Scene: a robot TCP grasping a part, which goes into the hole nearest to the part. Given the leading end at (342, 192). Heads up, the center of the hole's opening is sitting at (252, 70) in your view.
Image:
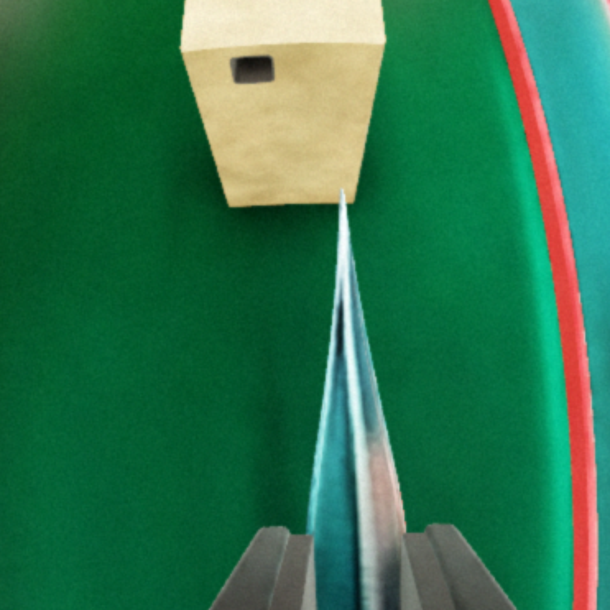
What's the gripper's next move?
Twist the part 10° clockwise, as seen from its rear end. Shift the part 12.7 mm left and 3.8 mm away from the camera. Then push it straight in.
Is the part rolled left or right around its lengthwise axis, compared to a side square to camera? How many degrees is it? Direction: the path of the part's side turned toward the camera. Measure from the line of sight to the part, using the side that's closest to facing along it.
5° left
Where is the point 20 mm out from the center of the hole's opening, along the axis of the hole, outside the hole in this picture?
(251, 167)
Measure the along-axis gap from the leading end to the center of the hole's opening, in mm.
27.1
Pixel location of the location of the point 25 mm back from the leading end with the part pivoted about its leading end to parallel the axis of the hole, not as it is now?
(349, 361)
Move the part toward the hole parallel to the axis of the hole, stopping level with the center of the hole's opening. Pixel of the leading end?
(334, 53)
